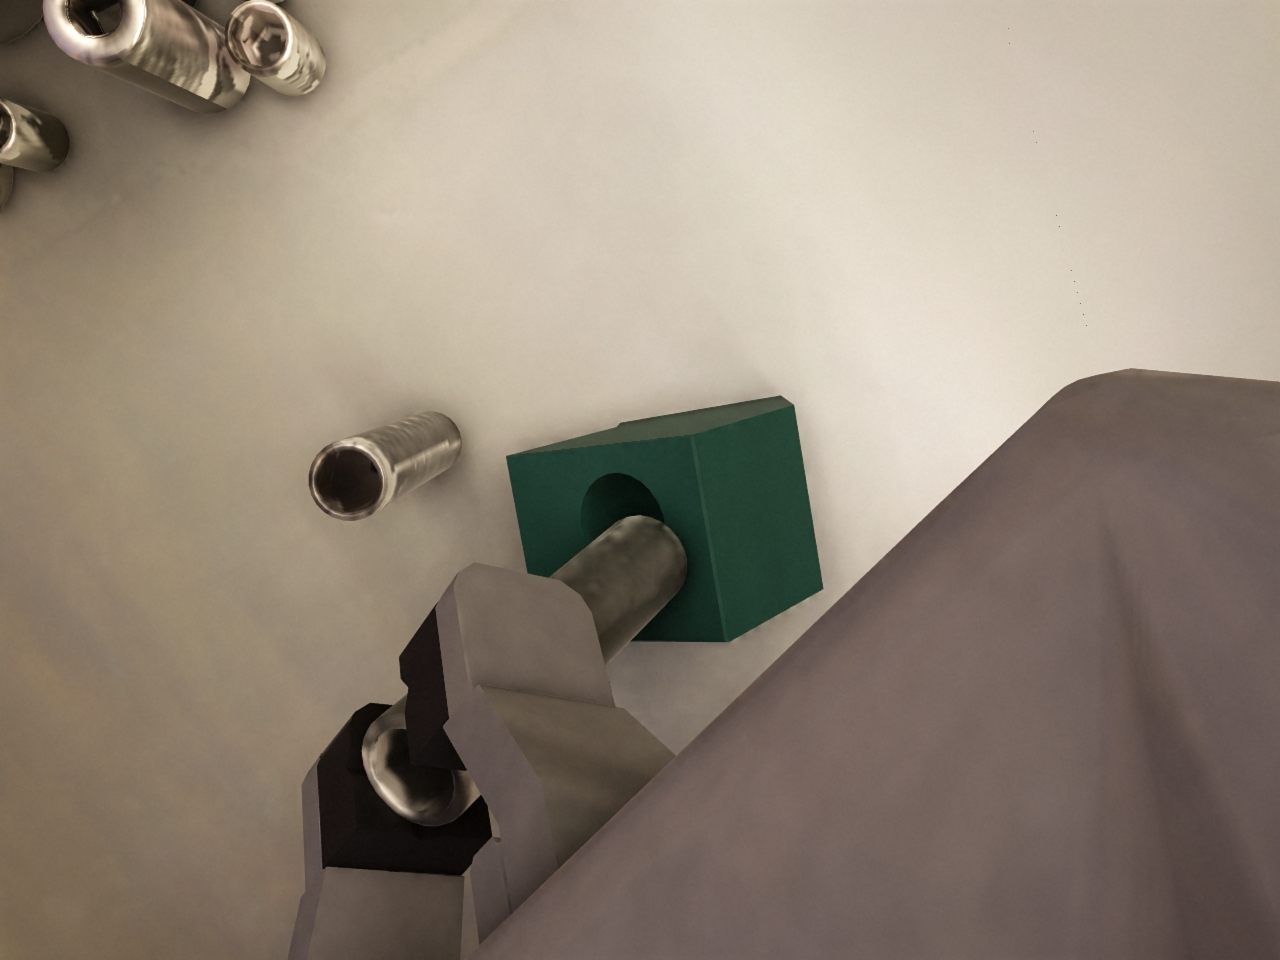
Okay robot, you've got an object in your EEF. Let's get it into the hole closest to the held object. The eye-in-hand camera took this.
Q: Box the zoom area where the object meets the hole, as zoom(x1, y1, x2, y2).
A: zoom(550, 440, 810, 700)
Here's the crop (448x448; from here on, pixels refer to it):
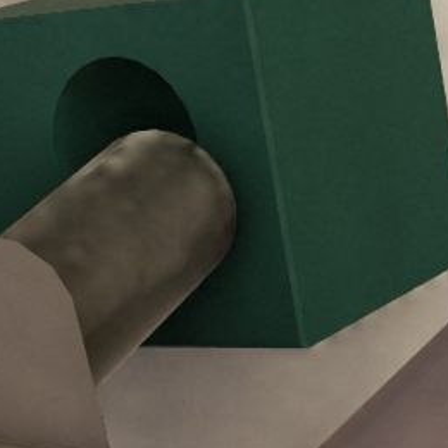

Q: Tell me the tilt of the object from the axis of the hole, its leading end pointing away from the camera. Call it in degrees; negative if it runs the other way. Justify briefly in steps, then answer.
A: Leading end at (167, 201)
10 mm back along its center line: (118, 246)
If it were straight, that would be at (101, 229)
The difference has a component of 8.7 px toward the camera
At about 8.77 px/mm, that's 8.7 / 8.77 = 1.0 mm
Its tail end leans asin(1.0 / 10) = 6° that way, so its leading end points away from the camera
So: 6

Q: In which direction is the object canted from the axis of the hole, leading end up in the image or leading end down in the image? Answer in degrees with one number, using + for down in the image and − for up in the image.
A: -11

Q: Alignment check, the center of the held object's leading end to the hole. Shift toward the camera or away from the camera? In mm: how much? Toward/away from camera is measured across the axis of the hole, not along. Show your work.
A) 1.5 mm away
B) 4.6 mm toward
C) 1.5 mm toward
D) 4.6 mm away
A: Leading end at (167, 201), hole at (124, 147)
Gap along the axis ≈ 2.8 mm
Pushed straight in, it lands at (184, 194)
Its miss has a component of 39.2 px toward the camera
Scale that way ≈ 8.44 px/mm
Offset = 39.2 / 8.44 = 4.6 mm
So: D

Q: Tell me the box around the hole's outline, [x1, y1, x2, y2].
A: [52, 56, 199, 236]

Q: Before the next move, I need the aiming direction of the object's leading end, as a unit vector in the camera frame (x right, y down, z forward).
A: [0.42, -0.33, 0.84]
